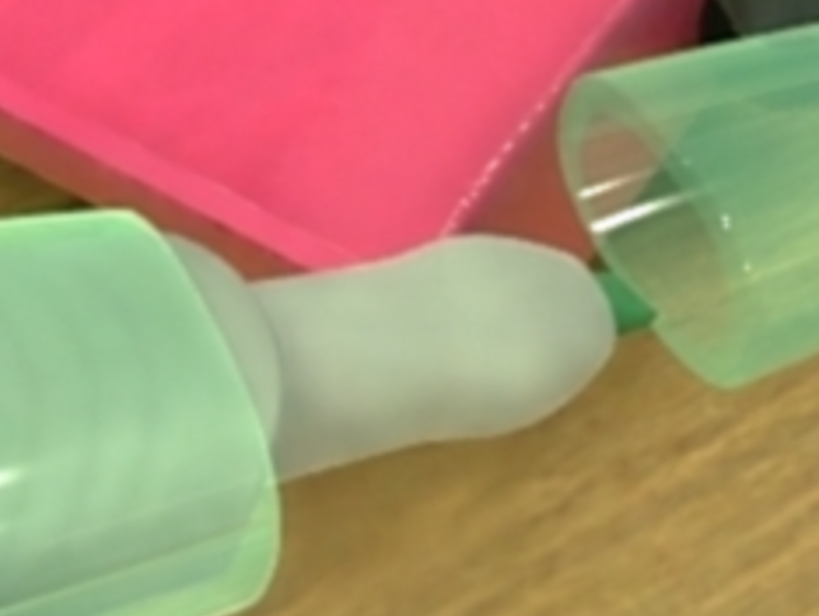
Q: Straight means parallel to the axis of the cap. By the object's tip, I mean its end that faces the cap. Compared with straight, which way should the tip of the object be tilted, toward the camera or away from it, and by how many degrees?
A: Toward the camera, 9°
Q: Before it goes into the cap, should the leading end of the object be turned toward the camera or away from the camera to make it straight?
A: toward
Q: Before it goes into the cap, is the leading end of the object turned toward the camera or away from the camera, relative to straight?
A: away
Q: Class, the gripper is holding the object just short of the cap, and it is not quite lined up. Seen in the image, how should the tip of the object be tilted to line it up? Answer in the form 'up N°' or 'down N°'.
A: up 5°
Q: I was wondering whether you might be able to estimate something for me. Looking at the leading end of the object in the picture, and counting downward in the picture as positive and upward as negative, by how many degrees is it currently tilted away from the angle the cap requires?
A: +5°
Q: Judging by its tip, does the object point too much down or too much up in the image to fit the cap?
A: down
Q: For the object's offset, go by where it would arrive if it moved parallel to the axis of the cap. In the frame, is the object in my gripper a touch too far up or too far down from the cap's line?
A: down
